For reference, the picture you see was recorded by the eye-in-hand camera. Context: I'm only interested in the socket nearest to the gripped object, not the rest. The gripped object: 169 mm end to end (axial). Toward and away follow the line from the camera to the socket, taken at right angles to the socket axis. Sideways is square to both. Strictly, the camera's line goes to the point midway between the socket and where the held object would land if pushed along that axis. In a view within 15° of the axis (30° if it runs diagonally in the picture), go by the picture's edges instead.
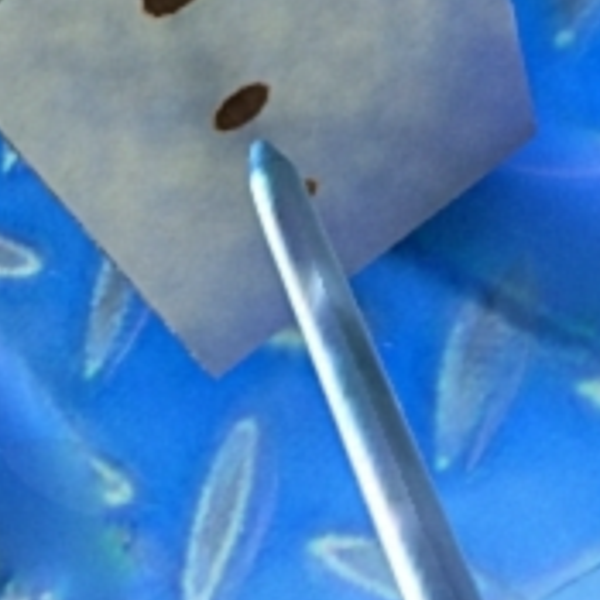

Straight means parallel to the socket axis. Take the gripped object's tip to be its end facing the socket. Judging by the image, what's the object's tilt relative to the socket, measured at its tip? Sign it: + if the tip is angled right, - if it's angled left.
10°

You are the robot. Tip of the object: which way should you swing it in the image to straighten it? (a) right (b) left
b

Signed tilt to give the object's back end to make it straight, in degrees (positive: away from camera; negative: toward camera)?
+23°

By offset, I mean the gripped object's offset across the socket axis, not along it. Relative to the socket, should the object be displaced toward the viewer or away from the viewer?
Toward the viewer
